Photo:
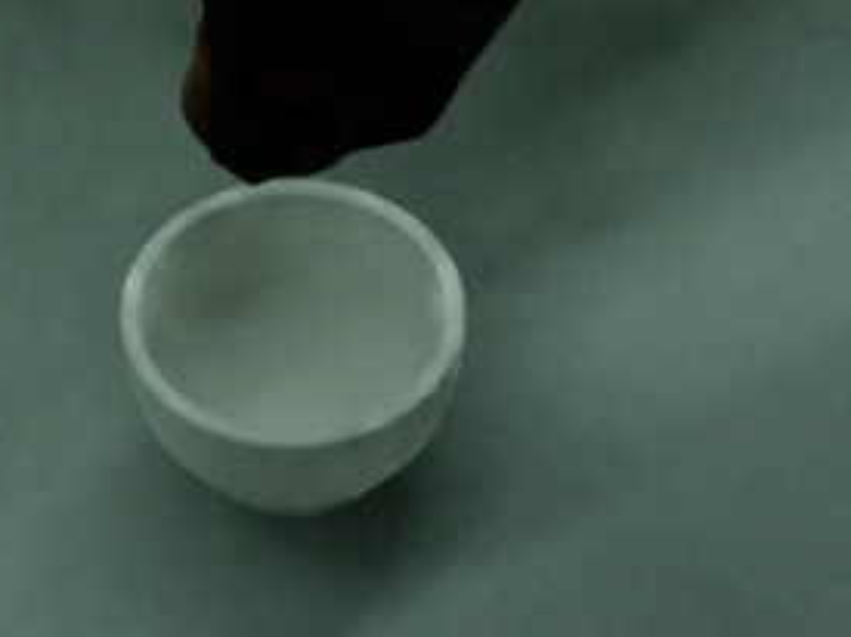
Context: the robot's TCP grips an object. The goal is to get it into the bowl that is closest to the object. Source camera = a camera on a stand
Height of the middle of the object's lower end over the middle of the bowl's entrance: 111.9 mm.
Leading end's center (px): (269, 113)
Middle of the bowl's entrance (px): (293, 308)
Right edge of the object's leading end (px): (358, 125)
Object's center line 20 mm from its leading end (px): (284, 60)
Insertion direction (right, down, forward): [0.04, 0.65, 0.76]
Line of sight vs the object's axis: 46°
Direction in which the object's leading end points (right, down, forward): [-0.18, 0.68, 0.71]
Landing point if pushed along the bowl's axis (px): (275, 377)
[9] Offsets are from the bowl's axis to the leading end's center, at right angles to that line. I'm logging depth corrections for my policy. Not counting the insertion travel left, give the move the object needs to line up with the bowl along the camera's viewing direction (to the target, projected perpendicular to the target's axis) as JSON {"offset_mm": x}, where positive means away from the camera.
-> {"offset_mm": 25}
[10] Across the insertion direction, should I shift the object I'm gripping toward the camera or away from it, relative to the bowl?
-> I should shift it away from the camera.
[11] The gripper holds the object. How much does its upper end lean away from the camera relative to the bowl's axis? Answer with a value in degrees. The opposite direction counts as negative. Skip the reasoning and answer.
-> +3
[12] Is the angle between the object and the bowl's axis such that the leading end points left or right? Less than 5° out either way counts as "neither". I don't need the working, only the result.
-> Left
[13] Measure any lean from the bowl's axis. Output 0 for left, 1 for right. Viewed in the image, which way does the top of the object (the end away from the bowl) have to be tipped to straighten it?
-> 0
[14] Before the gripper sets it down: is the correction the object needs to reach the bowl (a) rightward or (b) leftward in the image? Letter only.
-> a
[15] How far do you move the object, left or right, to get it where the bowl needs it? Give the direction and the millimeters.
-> 5 mm right
